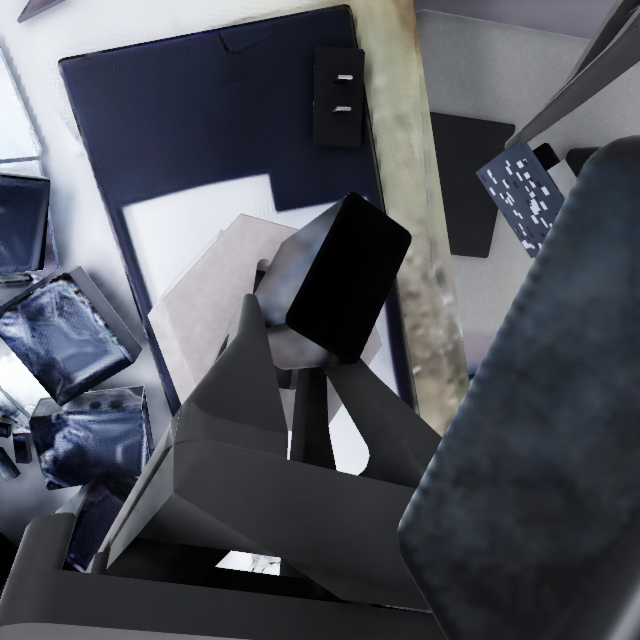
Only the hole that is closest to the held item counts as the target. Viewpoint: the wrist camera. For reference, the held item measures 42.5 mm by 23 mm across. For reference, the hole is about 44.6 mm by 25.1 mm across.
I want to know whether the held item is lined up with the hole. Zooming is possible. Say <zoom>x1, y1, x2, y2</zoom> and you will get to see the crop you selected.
<zoom>140, 120, 440, 420</zoom>
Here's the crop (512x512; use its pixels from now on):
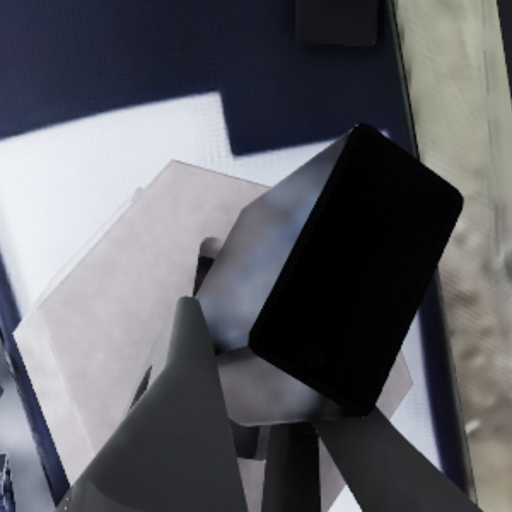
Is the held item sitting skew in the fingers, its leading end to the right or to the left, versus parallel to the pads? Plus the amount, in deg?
0 degrees
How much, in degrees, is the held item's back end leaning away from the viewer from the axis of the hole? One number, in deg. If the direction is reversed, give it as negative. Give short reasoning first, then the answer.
If it were straight, the held item would be seen about 23° from end-on
It's seen about 23° from end-on
Its back end leans 23 - 23 = 0°
So: 0
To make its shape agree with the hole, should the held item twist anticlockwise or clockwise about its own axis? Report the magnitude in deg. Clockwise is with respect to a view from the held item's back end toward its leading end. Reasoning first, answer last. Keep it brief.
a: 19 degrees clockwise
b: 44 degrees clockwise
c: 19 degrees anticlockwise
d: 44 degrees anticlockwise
Across its leading end, its midline runs from (200, 285) to (291, 341)
Matched to the hole, that would run from (194, 302) to (296, 324)
So it's rolled about 19° clockwise
So: c
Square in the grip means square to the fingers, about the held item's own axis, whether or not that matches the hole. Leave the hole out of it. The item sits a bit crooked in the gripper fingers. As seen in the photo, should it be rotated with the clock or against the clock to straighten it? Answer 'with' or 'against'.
against
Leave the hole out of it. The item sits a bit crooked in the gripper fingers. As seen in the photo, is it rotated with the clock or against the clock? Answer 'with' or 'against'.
with
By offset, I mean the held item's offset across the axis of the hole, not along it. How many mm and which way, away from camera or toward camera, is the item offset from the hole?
2.8 mm away from the camera.
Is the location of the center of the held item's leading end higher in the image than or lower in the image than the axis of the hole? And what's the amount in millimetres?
higher, 6.8 mm
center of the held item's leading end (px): (246, 313)
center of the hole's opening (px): (243, 349)
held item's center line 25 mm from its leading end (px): (295, 293)
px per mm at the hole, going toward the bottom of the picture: 4.8
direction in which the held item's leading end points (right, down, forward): [-0.42, 0.12, 0.90]
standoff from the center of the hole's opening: 1.7 mm
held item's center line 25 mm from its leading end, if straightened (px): (295, 294)
